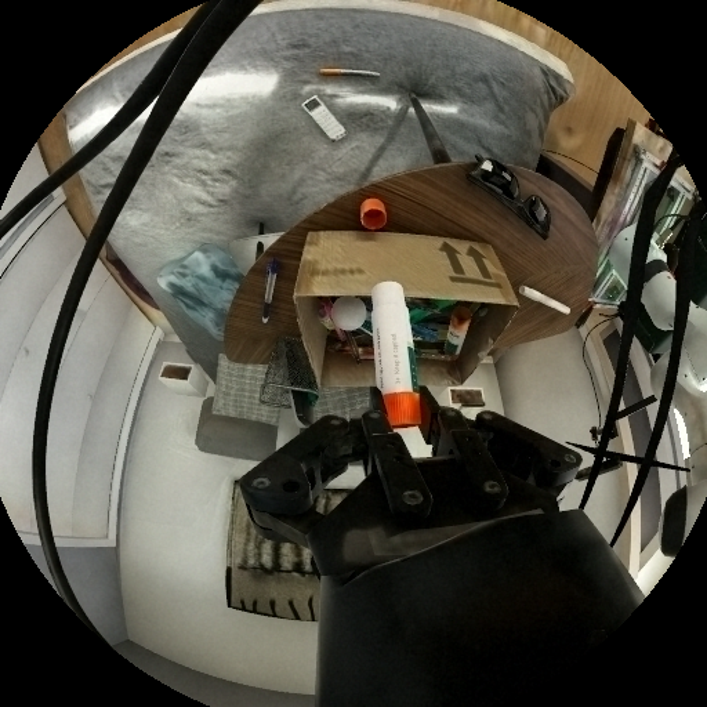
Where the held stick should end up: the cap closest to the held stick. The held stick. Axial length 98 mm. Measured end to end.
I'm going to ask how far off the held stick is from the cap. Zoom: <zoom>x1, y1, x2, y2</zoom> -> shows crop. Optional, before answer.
<zoom>240, 150, 480, 390</zoom>
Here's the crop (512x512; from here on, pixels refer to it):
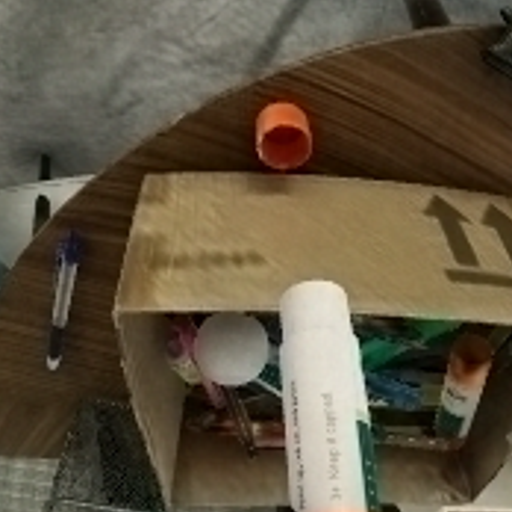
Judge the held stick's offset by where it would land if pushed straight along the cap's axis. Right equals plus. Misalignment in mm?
3.7 mm
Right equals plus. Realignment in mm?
-3.7 mm
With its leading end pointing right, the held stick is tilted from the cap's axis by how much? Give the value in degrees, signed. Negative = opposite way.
0
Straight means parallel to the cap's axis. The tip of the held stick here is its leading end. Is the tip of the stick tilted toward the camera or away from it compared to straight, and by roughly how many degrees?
Toward the camera, 9°
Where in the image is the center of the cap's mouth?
(284, 147)
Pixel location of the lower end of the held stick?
(313, 300)
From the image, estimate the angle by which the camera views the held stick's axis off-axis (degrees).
55°
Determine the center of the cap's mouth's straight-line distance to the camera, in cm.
27.9 cm
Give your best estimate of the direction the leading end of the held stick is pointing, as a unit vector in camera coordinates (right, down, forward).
[-0.04, -0.92, 0.38]
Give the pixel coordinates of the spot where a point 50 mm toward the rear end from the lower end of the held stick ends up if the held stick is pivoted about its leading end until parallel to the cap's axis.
(326, 422)
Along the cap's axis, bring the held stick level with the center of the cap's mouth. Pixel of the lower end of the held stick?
(292, 149)
